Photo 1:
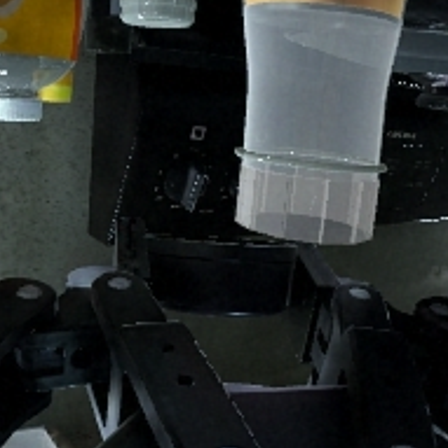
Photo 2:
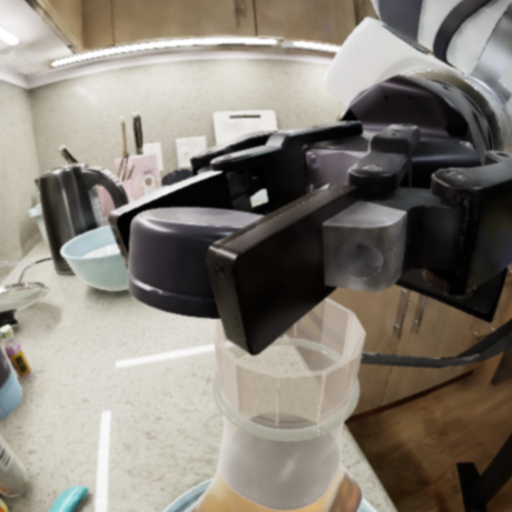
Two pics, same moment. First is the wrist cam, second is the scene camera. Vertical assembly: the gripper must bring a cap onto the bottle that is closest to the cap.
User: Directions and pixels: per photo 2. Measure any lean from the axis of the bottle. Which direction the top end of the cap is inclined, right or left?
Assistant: It is inclined to the right.

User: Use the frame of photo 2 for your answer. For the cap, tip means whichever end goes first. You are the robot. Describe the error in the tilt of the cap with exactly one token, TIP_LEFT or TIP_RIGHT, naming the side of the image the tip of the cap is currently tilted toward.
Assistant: TIP_LEFT

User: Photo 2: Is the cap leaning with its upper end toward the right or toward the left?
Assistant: Its upper end is leaning toward the right.

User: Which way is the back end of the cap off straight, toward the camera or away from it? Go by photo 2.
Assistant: Away from the camera, by 7°.

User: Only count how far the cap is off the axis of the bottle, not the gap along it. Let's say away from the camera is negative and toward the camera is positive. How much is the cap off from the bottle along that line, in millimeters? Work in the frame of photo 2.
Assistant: -10.7 mm

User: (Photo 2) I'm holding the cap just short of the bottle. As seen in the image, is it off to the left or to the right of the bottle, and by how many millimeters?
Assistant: To the left, 18.8 mm

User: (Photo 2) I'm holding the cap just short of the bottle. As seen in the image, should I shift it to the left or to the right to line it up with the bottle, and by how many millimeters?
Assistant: To the right, 18.8 mm
